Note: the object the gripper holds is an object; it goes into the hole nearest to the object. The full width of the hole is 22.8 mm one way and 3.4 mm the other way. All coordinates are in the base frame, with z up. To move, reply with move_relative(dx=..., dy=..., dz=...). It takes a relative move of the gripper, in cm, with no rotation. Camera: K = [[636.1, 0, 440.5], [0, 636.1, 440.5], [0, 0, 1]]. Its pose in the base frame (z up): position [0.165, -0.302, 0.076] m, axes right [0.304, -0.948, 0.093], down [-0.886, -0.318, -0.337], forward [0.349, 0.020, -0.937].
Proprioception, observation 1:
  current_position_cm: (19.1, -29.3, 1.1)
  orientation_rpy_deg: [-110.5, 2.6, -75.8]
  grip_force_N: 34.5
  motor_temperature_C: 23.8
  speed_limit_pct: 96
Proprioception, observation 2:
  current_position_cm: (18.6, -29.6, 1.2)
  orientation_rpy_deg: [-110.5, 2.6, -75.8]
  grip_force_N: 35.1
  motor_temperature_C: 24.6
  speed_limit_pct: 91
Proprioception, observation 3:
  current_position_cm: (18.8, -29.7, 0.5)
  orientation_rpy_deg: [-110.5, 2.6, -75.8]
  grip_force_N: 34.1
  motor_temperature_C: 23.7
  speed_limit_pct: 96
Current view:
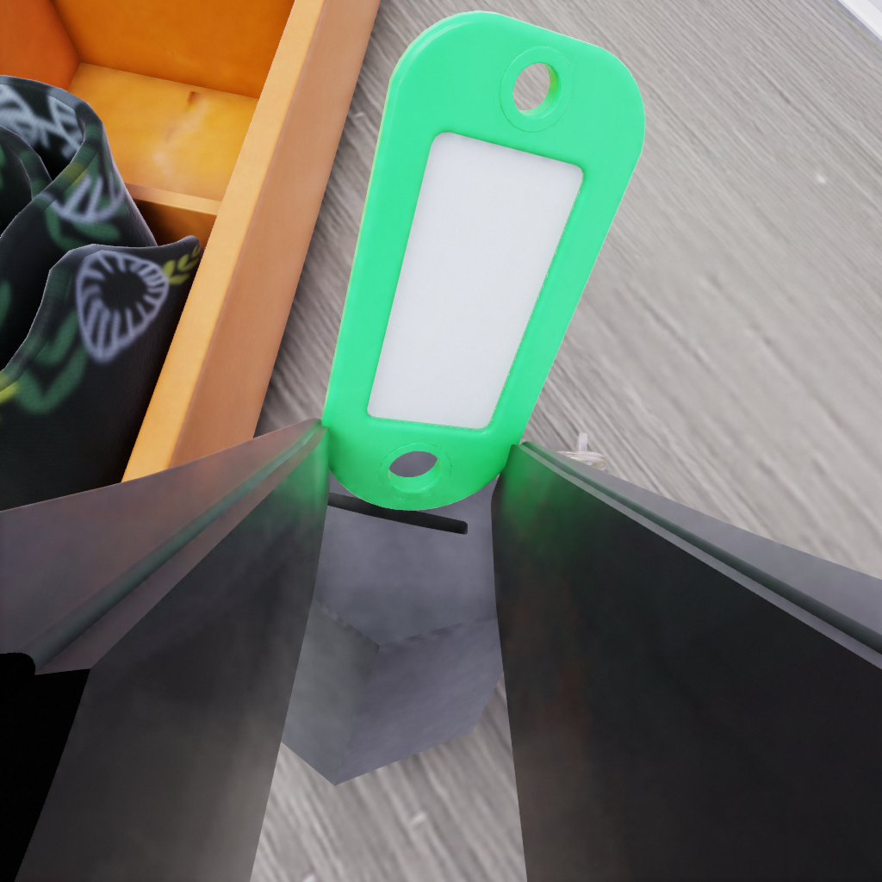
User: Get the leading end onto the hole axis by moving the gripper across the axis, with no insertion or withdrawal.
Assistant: move_relative(dx=1.2, dy=0.1, dz=-0.9)
